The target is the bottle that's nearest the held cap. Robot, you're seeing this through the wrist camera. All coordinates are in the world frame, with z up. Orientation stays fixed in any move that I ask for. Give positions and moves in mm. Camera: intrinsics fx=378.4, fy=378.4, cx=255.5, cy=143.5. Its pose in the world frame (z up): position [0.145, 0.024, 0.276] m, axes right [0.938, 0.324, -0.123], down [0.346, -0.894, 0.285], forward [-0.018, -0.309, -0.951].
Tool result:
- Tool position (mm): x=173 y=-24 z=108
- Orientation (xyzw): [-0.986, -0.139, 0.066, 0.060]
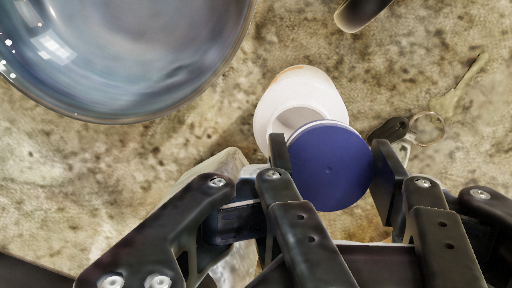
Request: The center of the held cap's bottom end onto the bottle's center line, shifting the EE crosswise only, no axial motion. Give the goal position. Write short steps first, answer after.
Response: Now at x=173 y=-24 z=108
Move by x=-14 y=6 z=0
x: 173 - 14 = 159
y: -24 + 6 = -18
z: 108 + 0 = 108
Answer: x=159 y=-18 z=108
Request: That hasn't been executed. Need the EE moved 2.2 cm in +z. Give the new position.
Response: x=173 y=-24 z=130
